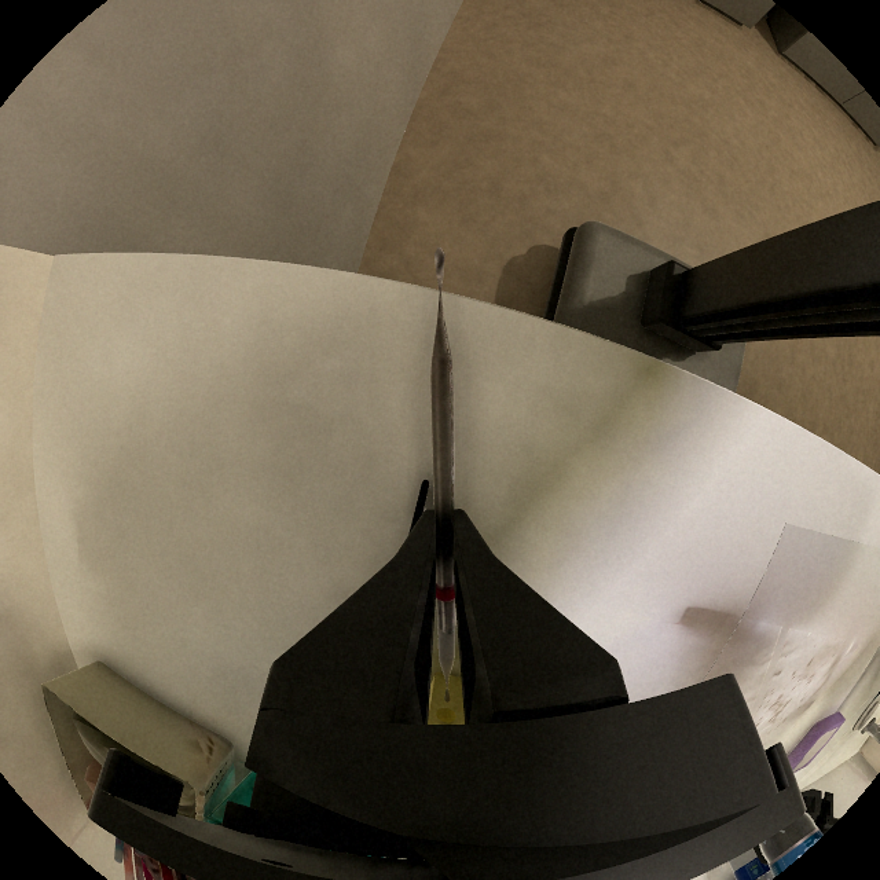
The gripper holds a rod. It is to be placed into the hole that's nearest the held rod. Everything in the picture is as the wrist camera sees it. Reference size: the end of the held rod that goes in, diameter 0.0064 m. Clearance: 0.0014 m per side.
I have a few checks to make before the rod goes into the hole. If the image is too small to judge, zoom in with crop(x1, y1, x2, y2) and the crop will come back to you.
crop(380, 630, 520, 770)
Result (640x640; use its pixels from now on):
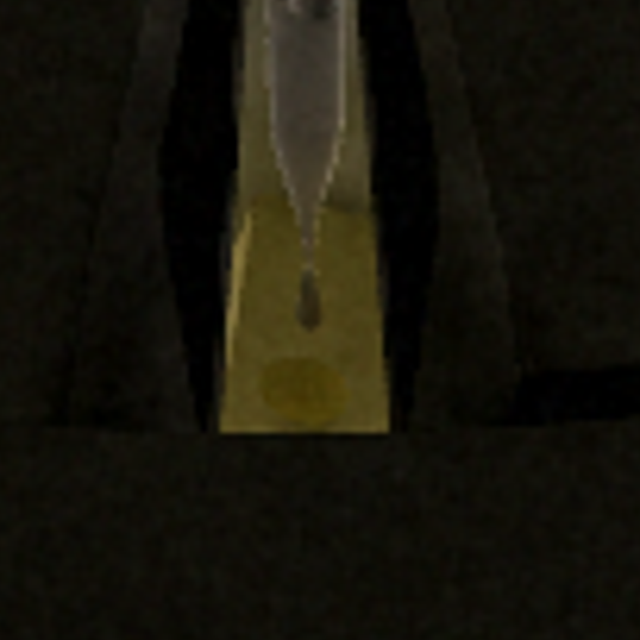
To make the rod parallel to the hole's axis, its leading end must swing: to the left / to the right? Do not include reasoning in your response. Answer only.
left
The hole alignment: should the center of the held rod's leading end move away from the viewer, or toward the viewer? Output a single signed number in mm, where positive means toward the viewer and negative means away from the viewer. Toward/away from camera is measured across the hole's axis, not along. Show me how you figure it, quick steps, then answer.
Leading end at (309, 328), hole at (304, 389)
Gap along the axis ≈ 3.0 mm
Pushed straight in, it lands at (302, 346)
Its miss has a component of 40.6 px away from the viewer
Scale that way ≈ 7.0 px/mm
Offset = 40.6 / 7.0 = 5.8 mm
Answer: +5.8
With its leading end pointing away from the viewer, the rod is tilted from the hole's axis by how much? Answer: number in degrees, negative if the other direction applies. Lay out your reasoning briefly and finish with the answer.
Leading end at (309, 328)
30 mm back along its center line: (306, 151)
If it were straight, that would be at (392, 127)
The difference has a component of 41.0 px toward the viewer
At about 6.95 px/mm, that's 41.0 / 6.95 = 5.9 mm
Its rear end leans asin(5.9 / 30) = 11° that way, so its leading end points away from the viewer
Answer: +11
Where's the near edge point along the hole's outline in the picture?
(291, 420)
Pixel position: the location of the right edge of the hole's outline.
(347, 405)
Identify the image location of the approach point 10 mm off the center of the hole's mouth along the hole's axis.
(330, 330)
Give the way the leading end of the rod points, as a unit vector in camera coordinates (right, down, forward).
[0.02, 0.96, 0.29]
